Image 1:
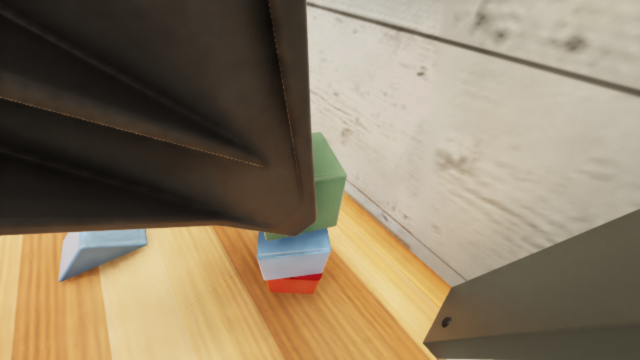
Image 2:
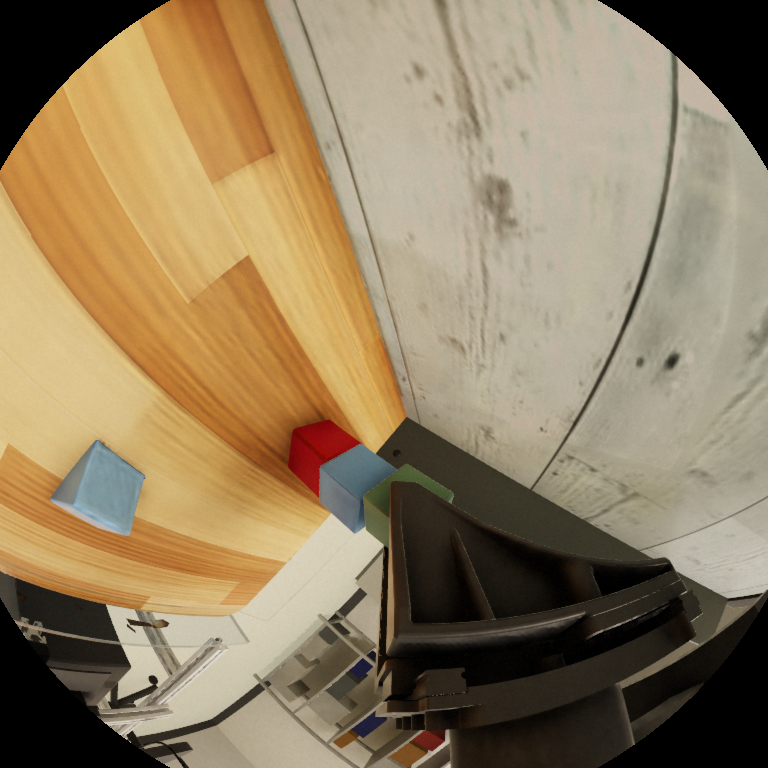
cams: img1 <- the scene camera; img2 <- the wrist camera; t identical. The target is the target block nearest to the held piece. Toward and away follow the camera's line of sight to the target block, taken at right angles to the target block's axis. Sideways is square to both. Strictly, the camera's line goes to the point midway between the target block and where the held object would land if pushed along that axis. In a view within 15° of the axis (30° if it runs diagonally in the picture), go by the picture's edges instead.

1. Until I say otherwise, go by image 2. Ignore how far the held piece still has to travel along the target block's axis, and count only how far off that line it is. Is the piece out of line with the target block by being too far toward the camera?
Yes
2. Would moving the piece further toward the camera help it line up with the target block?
No
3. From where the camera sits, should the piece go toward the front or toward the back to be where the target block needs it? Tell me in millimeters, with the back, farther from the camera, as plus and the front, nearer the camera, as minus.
+4 mm
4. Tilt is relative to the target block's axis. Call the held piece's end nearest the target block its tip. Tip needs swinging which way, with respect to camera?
Toward the camera.
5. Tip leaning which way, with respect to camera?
Away from the camera.
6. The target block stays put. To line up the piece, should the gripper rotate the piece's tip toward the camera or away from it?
Rotate the tip 5.7° toward the camera.
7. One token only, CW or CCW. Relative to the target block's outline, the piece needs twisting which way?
CW
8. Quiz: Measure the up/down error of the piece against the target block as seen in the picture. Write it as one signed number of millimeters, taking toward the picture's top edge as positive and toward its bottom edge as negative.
+5 mm
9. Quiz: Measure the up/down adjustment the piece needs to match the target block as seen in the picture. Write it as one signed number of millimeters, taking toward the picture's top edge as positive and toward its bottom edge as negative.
-5 mm
